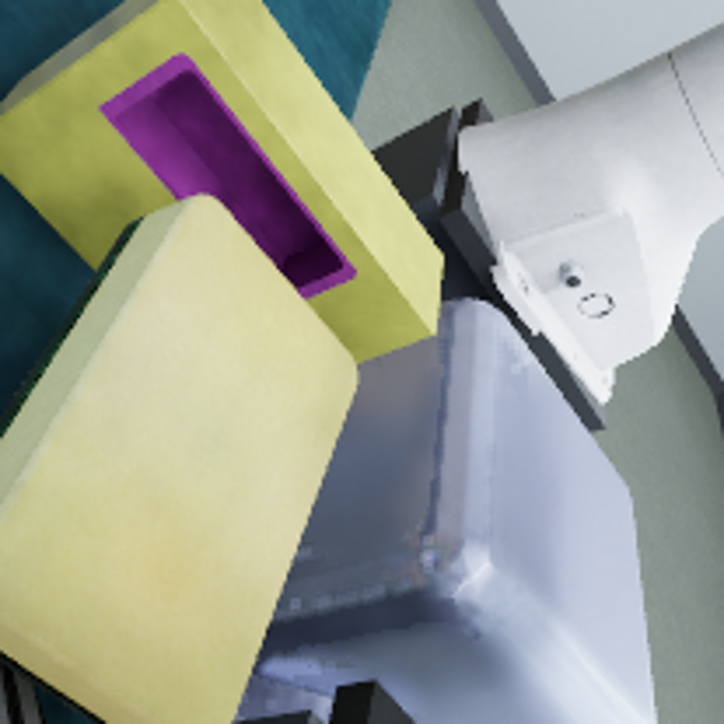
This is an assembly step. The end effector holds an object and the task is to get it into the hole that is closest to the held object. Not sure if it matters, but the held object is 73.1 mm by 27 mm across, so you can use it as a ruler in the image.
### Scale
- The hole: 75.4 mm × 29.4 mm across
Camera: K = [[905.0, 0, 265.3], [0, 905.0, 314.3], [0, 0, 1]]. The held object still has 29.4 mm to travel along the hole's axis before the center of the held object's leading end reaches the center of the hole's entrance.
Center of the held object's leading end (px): (255, 290)
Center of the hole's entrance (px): (233, 194)
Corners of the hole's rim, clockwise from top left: (112, 117), (190, 66), (347, 267), (270, 301)
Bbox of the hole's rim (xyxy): [112, 66, 347, 301]
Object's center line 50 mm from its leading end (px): (181, 438)
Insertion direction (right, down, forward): [0.20, -0.65, 0.73]
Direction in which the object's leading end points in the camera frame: [0.35, -0.73, 0.59]
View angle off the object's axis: 52°
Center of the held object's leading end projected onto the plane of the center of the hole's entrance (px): (275, 228)
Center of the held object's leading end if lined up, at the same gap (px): (208, 255)

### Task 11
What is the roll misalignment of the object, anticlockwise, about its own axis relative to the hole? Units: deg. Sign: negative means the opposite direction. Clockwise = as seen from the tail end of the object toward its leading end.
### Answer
0

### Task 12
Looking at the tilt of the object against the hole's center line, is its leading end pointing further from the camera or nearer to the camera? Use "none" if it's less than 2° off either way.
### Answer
Nearer

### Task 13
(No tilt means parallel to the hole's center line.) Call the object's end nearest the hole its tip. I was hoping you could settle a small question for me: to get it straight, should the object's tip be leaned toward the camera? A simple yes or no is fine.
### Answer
No

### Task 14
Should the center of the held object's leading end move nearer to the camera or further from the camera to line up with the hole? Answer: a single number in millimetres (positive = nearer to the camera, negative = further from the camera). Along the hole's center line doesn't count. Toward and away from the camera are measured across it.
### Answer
6

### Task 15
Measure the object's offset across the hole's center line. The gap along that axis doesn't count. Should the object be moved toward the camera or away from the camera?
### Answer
toward the camera

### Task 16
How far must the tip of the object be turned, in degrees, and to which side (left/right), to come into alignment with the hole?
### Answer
6 degrees, left

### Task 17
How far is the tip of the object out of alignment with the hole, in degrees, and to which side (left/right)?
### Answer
6 degrees, right

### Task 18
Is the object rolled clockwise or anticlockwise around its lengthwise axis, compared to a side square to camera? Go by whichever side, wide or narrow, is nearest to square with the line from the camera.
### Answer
Clockwise
